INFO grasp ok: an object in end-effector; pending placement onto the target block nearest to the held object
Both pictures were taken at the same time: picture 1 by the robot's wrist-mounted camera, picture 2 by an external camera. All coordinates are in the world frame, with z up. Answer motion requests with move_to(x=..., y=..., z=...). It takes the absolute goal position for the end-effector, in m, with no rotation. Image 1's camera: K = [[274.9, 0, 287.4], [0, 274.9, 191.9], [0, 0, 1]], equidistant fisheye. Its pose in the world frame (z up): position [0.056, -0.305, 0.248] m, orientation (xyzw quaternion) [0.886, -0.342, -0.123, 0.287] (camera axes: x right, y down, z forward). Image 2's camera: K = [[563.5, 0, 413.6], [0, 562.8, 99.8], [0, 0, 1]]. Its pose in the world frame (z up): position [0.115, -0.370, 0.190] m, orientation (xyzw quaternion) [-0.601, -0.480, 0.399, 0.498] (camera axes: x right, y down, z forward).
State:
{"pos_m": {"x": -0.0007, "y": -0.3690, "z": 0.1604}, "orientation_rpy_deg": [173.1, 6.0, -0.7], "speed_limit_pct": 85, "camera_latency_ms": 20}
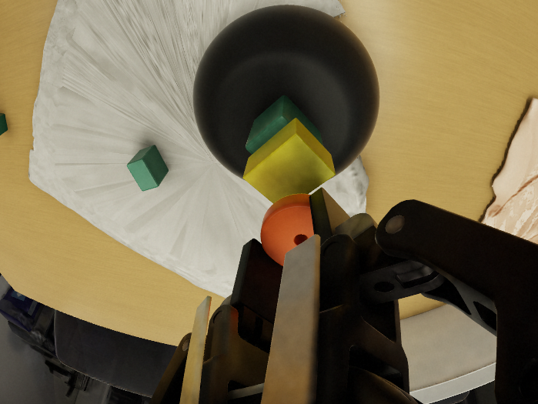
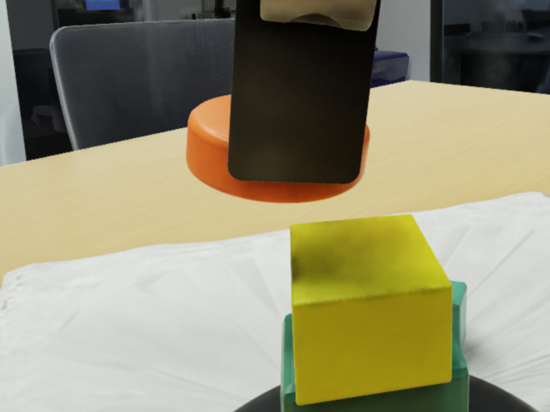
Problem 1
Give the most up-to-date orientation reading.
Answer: [173.1, 6.0, -0.7]

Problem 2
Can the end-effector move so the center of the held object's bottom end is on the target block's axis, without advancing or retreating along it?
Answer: move_to(x=0.0062, y=-0.3527, z=0.1604)

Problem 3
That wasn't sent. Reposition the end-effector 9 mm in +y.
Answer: move_to(x=-0.0007, y=-0.3600, z=0.1604)
